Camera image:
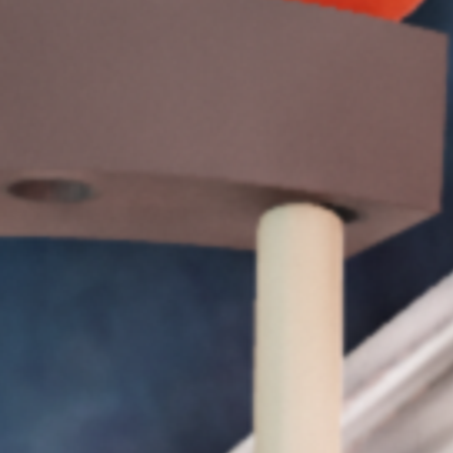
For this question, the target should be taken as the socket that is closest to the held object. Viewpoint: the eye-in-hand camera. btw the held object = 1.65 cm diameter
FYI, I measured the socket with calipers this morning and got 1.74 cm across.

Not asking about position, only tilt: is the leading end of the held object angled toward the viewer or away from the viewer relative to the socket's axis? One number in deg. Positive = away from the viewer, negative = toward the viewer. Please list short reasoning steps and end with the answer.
If it were straight, the held object would be seen about 75° from end-on
It's seen about 70° from end-on
Its tail end leans 75 - 70 = 5° toward the viewer, so its leading end points away from the viewer
Answer: +5
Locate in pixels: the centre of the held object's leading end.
(300, 212)
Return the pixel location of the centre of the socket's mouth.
(317, 213)
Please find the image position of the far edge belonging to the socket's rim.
(316, 223)
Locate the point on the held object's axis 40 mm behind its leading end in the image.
(297, 410)
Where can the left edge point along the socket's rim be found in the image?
(275, 210)
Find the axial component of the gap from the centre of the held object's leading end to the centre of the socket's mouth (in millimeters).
2.3 mm
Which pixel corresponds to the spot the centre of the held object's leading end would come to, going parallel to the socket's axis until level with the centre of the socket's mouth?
(301, 201)
